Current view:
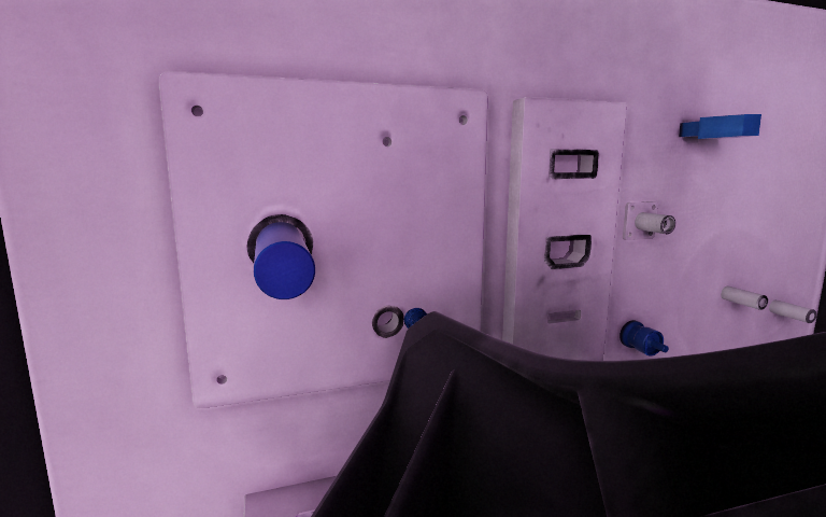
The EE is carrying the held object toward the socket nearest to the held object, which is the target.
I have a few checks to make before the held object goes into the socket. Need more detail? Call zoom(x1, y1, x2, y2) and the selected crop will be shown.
zoom(350, 250, 480, 380)
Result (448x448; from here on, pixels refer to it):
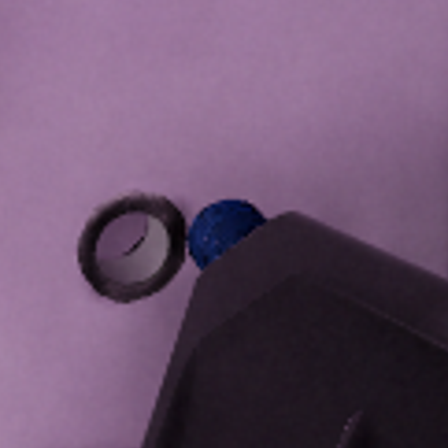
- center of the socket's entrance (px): (133, 249)
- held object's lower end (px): (225, 234)
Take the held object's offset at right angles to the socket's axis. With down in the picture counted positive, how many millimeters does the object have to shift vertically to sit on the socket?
9 mm
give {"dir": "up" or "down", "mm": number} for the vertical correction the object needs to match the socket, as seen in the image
{"dir": "down", "mm": 9}
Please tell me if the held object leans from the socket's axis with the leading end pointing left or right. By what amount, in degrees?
Hard to tell from this view: probably between 22° left and 8° right. I'd look again from closer, or from another side.
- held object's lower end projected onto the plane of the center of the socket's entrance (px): (160, 169)
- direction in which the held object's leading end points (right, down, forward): [-0.29, -0.23, 0.93]
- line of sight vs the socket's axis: 24°
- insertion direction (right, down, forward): [-0.31, -0.19, 0.93]
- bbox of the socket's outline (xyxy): [95, 212, 169, 286]
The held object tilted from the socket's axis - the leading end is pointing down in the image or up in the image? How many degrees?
Hard to tell from this view: somewhere between 16° up and 14° down. A closer look or another angle would help.
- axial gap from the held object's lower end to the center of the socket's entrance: 23 mm
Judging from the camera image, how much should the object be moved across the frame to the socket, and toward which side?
3 mm toward the left
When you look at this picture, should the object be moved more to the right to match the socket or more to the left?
left
